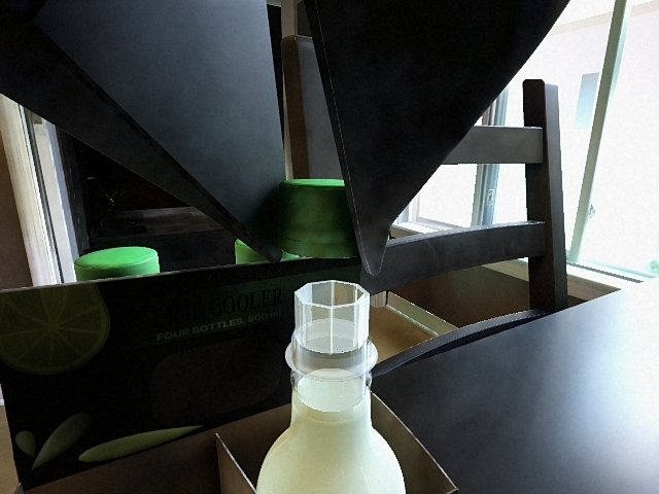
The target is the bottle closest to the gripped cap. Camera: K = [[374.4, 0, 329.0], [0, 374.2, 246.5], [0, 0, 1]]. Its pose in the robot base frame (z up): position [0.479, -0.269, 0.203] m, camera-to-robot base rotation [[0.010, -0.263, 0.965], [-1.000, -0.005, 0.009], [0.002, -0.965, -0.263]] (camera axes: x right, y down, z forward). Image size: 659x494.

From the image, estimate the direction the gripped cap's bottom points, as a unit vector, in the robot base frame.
[-0.02, 0.03, -1.00]
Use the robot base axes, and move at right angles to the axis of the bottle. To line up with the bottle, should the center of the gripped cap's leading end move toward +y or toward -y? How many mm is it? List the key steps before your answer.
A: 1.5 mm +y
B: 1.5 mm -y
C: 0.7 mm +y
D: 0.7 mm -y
Move to the right ≈ 1.5 mm, along [0.01, -1.00, 0.00]
Move away from the viewer ≈ 0.5 mm, along [1.00, 0.01, 0.00]
y: 1.5 × -1.0 + 0.5 × 0.01 = -1.5 mm
Answer: B
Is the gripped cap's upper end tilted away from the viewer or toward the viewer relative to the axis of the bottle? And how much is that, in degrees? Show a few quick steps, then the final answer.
Bottom at [326, 245]
10 mm back along its center line: [327, 208]
If it were straight, that would be at [326, 208]
The difference has a component of 0.1 px away from the viewer
At about 0.63 px/mm, that's 0.1 / 0.63 = 0.2 mm
Its upper end leans asin(0.2 / 10) = 1° that way, so its bottom points toward the viewer
Answer: 1° away
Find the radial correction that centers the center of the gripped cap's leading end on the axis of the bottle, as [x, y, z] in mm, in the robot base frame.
[0.5, -1.5, 0.0]
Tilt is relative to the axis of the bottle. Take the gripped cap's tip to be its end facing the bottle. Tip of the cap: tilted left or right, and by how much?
Left by 2°
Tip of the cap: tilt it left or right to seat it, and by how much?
Right by 2°
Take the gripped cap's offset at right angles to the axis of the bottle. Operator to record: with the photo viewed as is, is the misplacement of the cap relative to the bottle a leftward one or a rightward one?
Leftward
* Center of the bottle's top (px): [331, 293]
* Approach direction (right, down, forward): [0.00, 0.96, 0.26]
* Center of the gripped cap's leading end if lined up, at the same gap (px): [331, 245]
